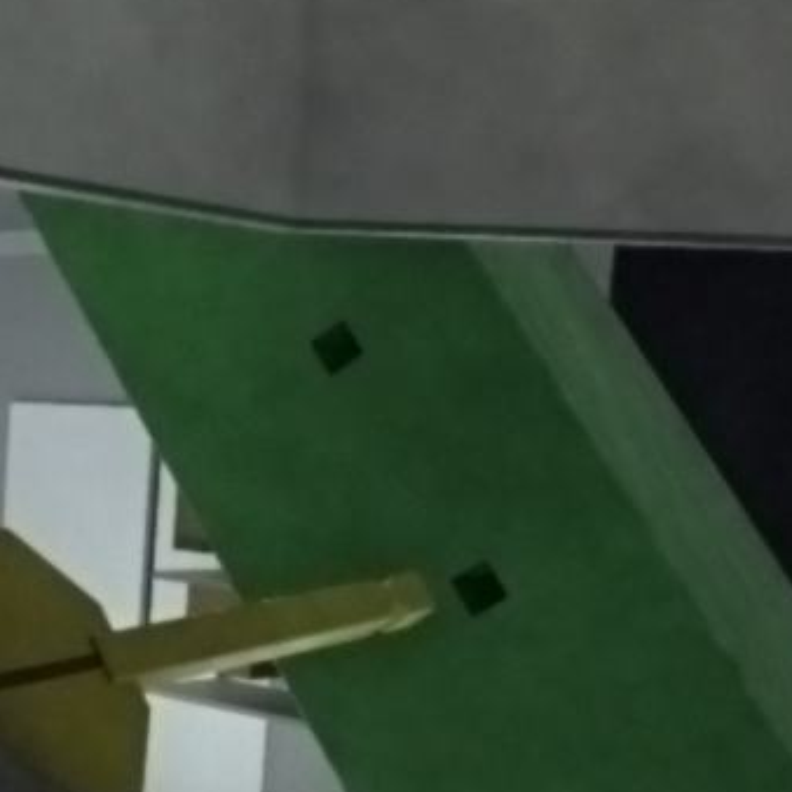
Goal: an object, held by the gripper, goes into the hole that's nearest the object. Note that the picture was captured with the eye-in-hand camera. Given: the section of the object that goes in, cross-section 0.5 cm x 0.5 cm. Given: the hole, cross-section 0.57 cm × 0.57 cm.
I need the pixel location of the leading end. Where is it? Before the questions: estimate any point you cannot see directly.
[412, 599]
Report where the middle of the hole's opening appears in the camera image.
[479, 588]
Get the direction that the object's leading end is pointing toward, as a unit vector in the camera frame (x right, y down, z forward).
[0.74, -0.12, 0.67]
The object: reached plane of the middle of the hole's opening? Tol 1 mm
No
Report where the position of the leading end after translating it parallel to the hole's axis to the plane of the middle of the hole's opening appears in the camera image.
[477, 587]
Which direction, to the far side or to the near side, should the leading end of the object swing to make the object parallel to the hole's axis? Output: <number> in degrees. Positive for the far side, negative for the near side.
+13
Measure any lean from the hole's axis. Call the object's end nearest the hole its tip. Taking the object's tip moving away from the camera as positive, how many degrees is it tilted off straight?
-13°
